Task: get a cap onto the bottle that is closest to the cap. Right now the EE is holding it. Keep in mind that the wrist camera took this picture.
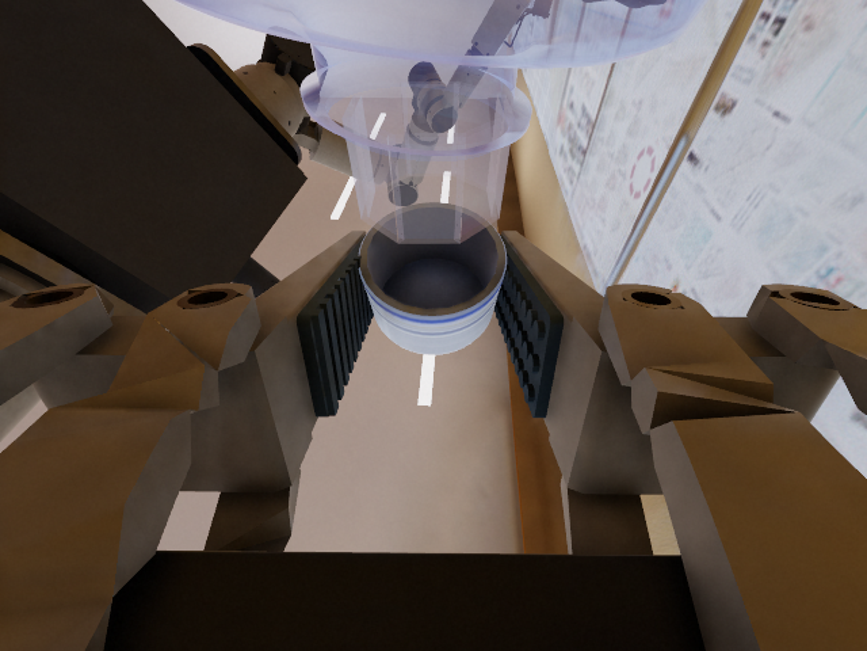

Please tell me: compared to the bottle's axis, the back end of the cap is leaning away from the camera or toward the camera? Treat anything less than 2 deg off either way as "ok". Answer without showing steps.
Away

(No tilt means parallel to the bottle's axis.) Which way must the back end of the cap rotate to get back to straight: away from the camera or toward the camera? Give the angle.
Toward the camera, 12°

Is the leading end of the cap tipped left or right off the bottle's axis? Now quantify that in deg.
0 deg

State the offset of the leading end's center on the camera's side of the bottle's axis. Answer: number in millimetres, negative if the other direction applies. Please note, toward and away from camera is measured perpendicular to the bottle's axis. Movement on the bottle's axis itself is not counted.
0.2

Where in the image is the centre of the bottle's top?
(431, 204)

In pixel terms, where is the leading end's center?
(432, 253)

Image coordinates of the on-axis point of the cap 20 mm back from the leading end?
(433, 301)

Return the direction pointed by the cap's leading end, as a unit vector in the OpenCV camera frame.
[-0.01, -0.49, -0.87]

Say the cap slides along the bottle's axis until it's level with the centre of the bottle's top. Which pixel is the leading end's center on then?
(431, 204)

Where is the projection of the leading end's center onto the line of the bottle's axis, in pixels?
(432, 252)

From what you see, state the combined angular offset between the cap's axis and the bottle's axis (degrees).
12 deg
